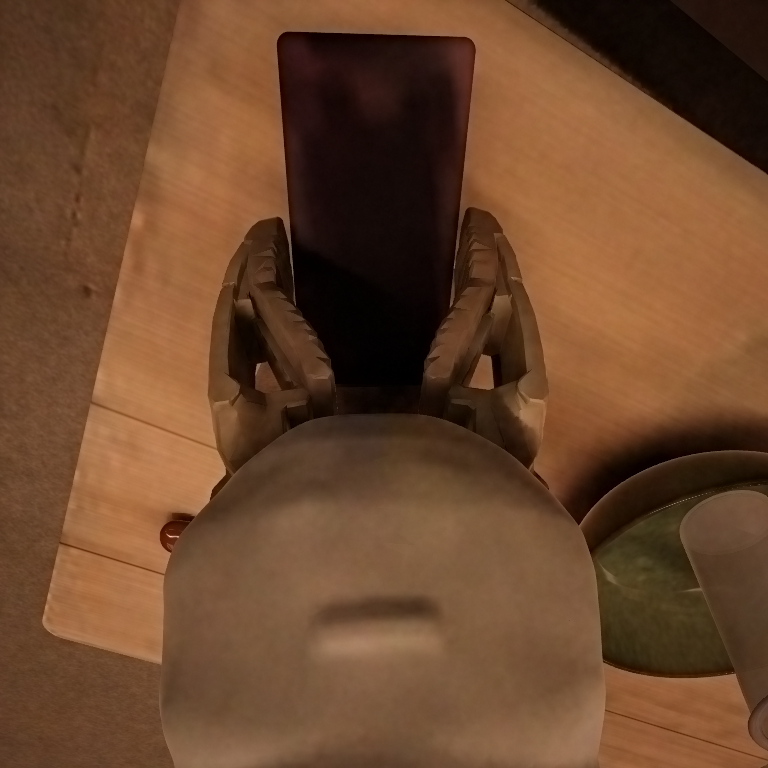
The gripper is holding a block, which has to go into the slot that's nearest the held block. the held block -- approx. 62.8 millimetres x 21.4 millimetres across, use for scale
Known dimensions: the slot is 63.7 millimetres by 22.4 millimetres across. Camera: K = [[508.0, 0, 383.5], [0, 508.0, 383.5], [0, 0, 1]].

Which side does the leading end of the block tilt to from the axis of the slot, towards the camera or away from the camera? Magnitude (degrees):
0 deg
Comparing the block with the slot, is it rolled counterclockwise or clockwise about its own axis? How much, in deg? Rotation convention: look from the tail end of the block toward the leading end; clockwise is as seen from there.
1 deg counterclockwise
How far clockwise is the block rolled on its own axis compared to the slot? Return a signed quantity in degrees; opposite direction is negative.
-1
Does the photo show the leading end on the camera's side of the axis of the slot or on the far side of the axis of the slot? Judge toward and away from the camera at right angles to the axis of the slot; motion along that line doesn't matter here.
camera's side
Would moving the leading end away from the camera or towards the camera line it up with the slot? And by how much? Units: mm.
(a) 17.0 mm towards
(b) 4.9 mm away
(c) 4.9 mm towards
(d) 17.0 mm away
b
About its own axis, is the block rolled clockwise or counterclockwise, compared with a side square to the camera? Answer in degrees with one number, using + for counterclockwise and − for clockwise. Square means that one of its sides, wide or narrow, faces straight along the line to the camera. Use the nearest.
0
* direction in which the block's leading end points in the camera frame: [-0.03, 0.84, 0.54]
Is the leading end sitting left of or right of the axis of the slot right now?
right
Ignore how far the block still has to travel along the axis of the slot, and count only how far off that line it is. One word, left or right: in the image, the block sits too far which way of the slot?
right
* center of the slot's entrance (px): (370, 373)
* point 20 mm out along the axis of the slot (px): (368, 336)
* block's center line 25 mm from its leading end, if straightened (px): (369, 326)
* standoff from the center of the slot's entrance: 2.3 mm
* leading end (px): (372, 375)
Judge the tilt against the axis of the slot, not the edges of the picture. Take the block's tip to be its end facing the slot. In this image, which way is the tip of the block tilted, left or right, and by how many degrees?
Left, 3 degrees
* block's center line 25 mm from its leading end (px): (372, 325)
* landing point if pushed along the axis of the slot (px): (372, 379)
